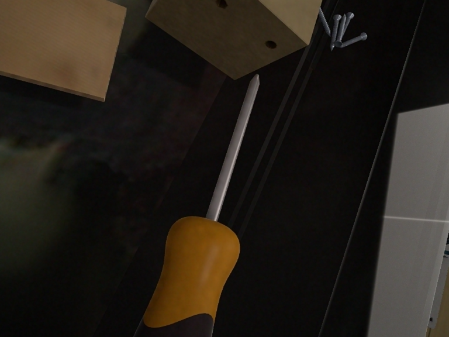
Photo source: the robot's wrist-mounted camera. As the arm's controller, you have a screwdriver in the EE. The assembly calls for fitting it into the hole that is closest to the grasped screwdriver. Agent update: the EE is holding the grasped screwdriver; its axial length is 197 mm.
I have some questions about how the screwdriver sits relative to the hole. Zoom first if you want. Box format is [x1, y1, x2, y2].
[180, 0, 330, 150]
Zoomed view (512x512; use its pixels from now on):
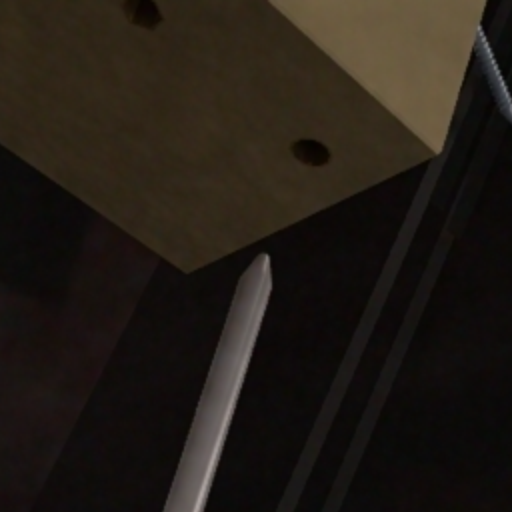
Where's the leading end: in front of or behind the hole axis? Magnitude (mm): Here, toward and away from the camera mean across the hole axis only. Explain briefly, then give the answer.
Leading end at (263, 257), hole at (310, 152)
Gap along the axis ≈ 23.4 mm
Pushed straight in, it lands at (305, 133)
Its miss has a component of 16.7 px toward the viewer
Scale that way ≈ 4.09 px/mm
Offset = 16.7 / 4.09 = 4.1 mm
Answer: 4.1 mm in front
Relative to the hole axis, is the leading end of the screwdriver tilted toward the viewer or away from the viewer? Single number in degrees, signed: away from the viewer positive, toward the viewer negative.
13
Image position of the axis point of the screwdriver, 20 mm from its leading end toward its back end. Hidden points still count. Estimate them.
(232, 354)
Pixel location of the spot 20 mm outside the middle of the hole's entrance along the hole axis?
(276, 256)
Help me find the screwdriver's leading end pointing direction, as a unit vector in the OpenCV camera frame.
[0.28, -0.84, 0.46]
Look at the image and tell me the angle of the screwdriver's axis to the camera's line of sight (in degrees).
45
